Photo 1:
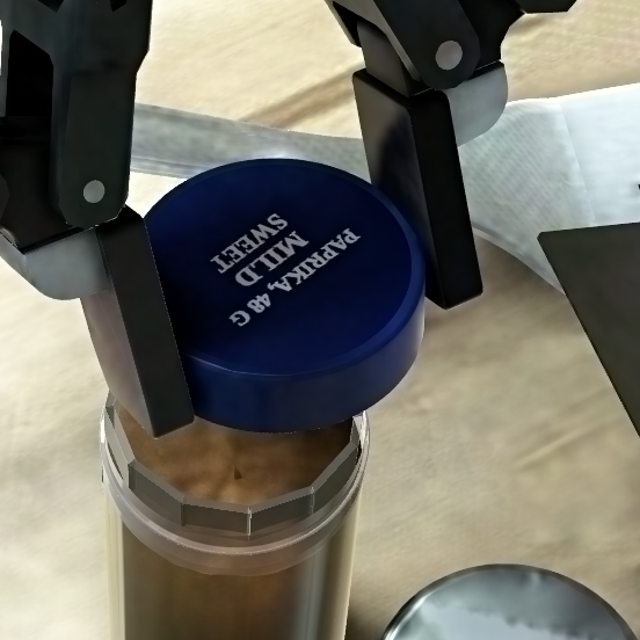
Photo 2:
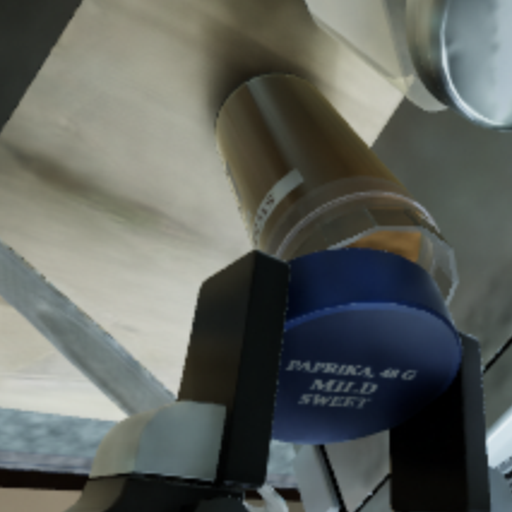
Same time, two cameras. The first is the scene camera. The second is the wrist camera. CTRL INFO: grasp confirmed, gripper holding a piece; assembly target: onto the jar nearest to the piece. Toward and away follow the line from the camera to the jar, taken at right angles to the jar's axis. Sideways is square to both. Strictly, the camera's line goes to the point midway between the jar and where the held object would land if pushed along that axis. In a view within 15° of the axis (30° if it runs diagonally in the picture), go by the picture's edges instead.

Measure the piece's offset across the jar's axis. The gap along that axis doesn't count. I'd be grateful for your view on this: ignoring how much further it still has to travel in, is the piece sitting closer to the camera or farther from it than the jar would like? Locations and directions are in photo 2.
closer
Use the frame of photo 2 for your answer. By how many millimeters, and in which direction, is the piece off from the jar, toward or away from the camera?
5 mm toward the camera
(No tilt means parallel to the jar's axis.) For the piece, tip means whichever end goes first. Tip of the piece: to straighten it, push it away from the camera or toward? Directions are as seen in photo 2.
Away
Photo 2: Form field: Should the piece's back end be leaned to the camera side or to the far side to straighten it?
The back end should be leaned 3° to the camera side.
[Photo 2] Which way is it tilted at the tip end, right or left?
right
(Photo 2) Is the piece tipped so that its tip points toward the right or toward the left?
Its tip points toward the right.
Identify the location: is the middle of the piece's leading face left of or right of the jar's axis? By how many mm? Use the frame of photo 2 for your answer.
left, 11 mm
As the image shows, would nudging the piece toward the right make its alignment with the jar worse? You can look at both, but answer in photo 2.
No
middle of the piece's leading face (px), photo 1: x=275, y=317
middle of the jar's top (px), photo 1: x=236, y=397
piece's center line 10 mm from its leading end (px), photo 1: x=276, y=276
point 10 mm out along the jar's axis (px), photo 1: x=238, y=365
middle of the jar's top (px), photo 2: x=375, y=302
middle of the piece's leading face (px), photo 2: x=333, y=331
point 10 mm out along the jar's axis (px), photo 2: x=392, y=331
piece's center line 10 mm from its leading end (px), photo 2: x=342, y=369
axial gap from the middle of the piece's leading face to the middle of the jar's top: 7 mm
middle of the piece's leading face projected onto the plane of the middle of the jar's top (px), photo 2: x=323, y=311
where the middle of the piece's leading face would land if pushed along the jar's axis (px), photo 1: x=274, y=339
